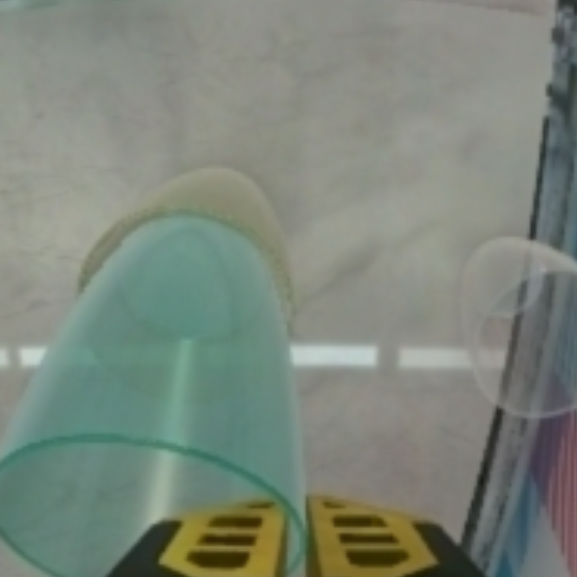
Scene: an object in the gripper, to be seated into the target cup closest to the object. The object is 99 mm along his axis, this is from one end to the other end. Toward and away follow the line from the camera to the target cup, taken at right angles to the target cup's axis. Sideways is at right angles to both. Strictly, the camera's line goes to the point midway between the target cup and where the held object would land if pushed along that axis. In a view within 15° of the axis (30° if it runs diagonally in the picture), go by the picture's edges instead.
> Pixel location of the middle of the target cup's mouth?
[182, 313]
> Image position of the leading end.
[192, 277]
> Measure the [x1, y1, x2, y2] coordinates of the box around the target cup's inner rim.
[80, 211, 288, 402]
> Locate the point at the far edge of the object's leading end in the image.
[171, 330]
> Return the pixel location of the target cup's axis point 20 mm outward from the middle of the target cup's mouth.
[173, 338]
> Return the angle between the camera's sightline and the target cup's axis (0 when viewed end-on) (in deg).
27
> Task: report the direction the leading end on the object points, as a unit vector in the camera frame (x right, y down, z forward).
[0.06, -0.76, 0.65]
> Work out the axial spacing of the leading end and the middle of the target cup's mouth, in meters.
0.0088
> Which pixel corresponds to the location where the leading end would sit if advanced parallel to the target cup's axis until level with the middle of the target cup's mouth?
[195, 268]
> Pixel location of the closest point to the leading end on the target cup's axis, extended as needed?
[179, 323]
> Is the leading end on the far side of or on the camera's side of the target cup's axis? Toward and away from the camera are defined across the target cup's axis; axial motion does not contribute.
camera's side
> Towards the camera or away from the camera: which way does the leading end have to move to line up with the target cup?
away
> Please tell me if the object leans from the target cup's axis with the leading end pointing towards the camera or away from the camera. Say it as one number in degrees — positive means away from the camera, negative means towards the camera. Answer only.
-15
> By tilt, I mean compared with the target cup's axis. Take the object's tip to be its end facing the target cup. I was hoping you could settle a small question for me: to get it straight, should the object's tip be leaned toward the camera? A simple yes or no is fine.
No
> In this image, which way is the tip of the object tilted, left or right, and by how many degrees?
Left, 5 degrees
